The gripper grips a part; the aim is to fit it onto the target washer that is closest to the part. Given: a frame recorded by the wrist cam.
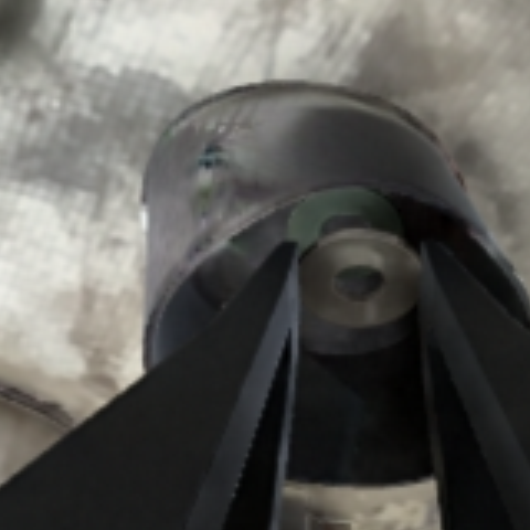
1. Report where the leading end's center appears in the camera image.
(359, 275)
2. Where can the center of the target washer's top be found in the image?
(346, 234)
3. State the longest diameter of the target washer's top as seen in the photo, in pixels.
118 px
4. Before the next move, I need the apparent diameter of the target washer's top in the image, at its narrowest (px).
95 px
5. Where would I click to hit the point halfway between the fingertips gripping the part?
(359, 268)
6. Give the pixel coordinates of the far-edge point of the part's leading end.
(360, 318)
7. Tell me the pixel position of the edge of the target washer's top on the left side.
(287, 236)
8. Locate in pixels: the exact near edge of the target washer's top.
(345, 185)
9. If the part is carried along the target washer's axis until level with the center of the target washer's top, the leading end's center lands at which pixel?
(356, 199)
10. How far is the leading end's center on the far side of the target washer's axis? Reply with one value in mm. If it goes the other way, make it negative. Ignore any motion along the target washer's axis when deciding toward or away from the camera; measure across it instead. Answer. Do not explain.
-9.6
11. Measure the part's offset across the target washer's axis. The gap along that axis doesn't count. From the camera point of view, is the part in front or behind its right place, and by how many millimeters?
In front, 9.6 mm
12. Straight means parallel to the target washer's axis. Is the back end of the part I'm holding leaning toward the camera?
No.
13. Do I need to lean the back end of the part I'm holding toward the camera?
Yes.
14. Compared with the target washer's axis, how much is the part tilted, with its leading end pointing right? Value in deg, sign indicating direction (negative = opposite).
1
